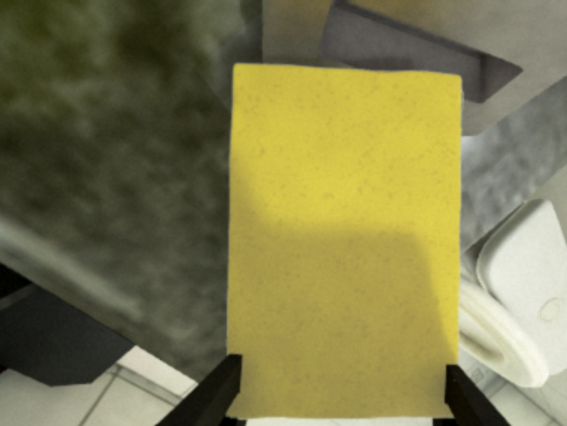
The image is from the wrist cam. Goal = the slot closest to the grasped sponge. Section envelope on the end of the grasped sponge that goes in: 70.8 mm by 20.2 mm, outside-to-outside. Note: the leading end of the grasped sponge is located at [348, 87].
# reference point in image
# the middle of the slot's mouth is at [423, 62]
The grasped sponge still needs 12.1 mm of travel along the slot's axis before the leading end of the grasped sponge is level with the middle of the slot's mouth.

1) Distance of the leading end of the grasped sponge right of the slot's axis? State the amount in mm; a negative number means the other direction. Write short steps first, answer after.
Leading end at [348, 87], slot at [423, 62]
Gap along the axis ≈ 12.1 mm
Pushed straight in, it lands at [349, 51]
Its miss has a component of 75.1 px left
Scale that way ≈ 2.95 px/mm
Offset = 75.1 / 2.95 = 25.5 mm
So: -25.5

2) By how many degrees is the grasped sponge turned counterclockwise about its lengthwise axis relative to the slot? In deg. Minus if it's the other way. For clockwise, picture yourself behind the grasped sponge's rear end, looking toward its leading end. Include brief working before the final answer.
Across its leading end, its midline runs from [242, 83] to [451, 91]
Matched to the slot, that would run from [235, 57] to [436, 111]
So it's rolled about 17° counterclockwise
So: 17

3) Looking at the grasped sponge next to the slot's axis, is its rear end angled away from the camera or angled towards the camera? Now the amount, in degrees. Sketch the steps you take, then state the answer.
If it were straight, the grasped sponge would be seen about 54° from end-on
It's seen about 54° from end-on
Its rear end leans 54 - 54 = 0°
So: 0 degrees

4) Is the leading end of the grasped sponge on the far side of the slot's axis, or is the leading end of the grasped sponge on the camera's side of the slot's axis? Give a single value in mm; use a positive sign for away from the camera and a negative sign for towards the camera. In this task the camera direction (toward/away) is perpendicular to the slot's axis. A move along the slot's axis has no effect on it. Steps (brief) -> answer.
Leading end at [348, 87], slot at [423, 62]
Gap along the axis ≈ 12.1 mm
Pushed straight in, it lands at [349, 51]
Its miss has a component of 16.6 px towards the camera
Scale that way ≈ 2.42 px/mm
Offset = 16.6 / 2.42 = 6.9 mm
So: -6.9

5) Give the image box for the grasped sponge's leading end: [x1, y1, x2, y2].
[230, 57, 464, 110]

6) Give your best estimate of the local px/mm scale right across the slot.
2.9

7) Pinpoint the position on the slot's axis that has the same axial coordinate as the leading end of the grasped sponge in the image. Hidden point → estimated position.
[423, 96]

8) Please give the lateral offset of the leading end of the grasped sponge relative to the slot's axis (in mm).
26.3
